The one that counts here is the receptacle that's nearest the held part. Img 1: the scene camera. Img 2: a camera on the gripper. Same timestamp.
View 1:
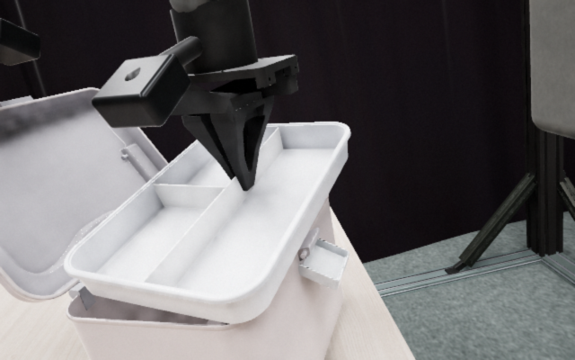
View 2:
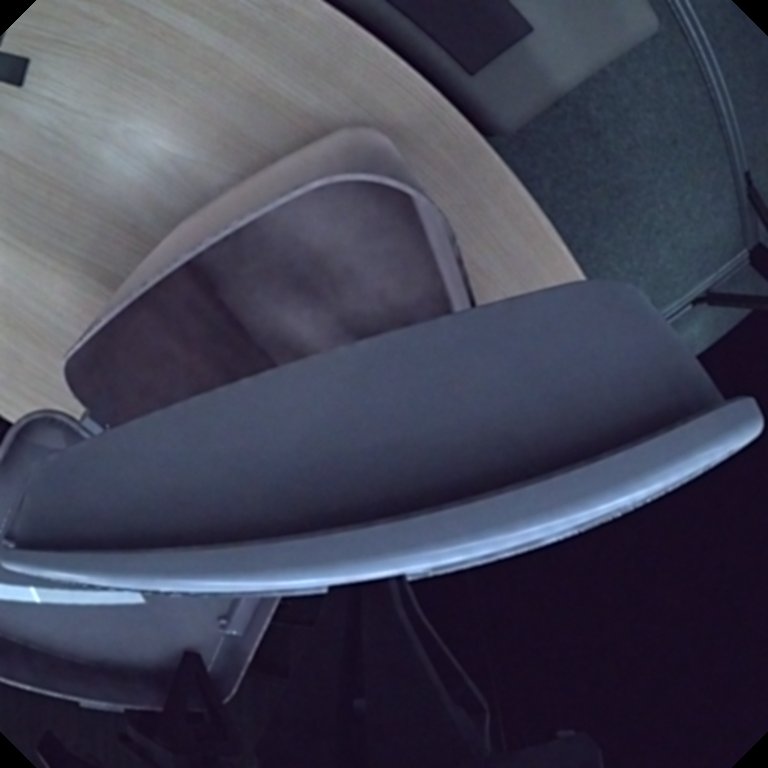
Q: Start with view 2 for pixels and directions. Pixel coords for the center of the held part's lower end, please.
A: (379, 513)

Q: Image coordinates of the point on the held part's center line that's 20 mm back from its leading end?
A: (388, 562)

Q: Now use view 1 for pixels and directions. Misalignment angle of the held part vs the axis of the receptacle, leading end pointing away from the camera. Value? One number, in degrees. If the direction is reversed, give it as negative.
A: 11

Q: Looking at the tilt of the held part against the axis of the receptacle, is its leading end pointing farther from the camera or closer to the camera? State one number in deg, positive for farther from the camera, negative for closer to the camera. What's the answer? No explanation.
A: 11

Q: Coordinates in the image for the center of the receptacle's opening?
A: (217, 239)

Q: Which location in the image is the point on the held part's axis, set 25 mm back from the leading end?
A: (224, 186)

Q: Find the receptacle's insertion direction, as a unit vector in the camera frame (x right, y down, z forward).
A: [0.20, 0.93, 0.31]

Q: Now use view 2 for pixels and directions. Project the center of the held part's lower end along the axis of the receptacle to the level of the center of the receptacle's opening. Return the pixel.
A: (377, 460)

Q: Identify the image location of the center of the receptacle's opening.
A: (329, 470)

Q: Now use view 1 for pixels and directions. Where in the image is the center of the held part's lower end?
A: (233, 212)

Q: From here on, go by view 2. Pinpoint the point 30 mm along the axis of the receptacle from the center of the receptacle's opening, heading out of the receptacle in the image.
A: (328, 533)

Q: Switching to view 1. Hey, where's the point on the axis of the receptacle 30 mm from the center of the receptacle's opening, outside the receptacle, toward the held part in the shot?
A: (208, 207)

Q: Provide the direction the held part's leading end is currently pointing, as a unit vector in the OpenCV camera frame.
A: [0.22, 0.84, 0.49]

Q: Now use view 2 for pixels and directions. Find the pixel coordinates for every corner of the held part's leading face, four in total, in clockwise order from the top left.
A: (15, 464), (672, 250), (528, 506), (320, 554)

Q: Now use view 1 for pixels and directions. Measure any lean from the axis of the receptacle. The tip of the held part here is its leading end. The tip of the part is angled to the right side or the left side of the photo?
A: It is angled to the right side.

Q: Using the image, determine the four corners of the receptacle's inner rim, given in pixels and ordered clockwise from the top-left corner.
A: (52, 316), (202, 195), (332, 185), (249, 327)

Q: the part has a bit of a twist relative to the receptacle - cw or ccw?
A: cw

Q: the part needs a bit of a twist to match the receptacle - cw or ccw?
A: ccw

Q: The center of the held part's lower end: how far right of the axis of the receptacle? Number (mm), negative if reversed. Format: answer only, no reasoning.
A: 18

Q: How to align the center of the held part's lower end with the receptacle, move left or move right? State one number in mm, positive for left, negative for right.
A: 18

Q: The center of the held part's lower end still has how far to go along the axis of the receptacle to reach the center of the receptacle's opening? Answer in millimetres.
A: 25 mm

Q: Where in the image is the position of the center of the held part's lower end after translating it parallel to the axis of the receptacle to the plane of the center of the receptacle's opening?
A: (240, 238)

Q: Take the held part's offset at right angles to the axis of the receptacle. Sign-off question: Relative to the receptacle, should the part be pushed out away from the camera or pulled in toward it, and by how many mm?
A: Out away from the camera, 13 mm
